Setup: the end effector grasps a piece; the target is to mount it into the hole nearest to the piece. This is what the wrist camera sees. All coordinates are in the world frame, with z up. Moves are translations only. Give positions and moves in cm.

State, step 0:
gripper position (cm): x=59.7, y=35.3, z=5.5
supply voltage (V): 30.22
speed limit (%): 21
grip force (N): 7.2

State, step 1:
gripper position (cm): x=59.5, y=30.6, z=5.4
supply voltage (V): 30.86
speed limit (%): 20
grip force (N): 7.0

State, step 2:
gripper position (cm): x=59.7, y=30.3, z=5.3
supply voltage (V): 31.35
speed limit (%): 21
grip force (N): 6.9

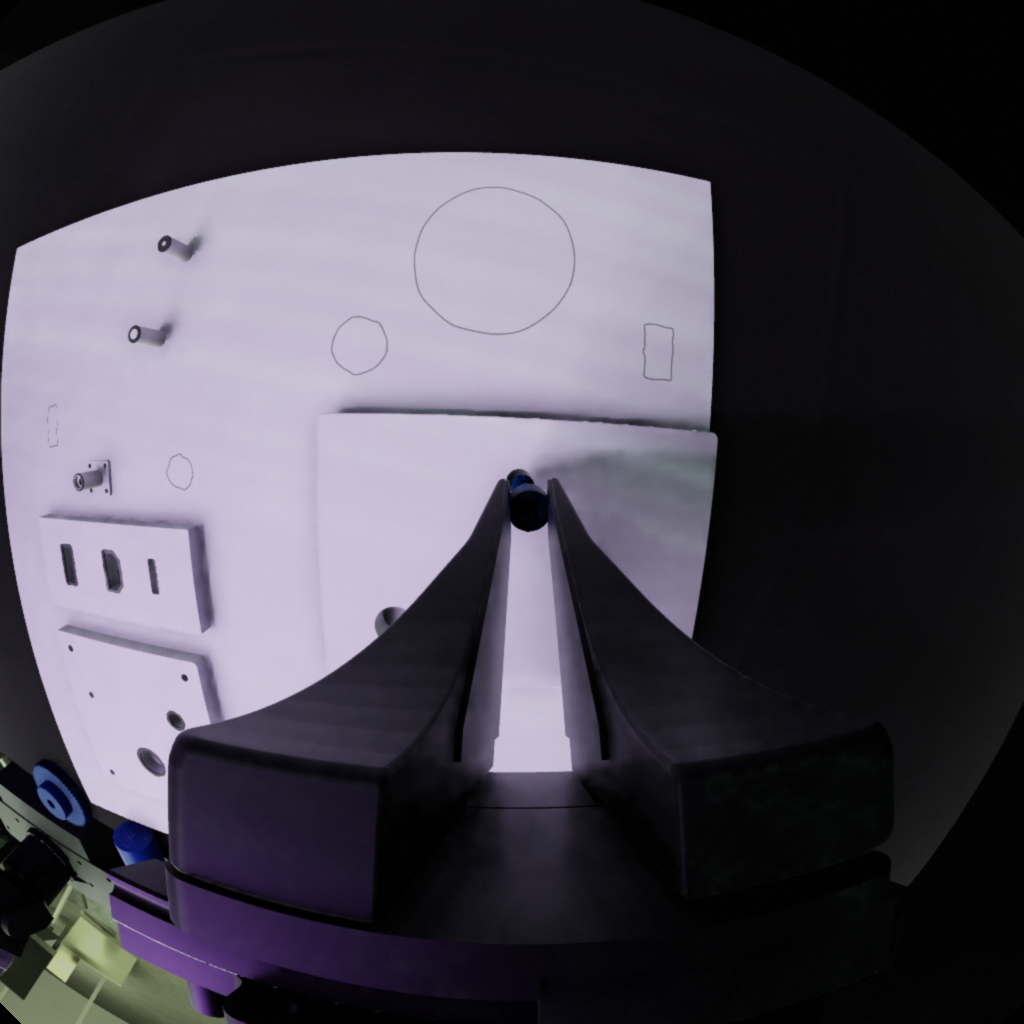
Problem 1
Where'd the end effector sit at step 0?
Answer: x=59.7, y=35.3, z=5.5
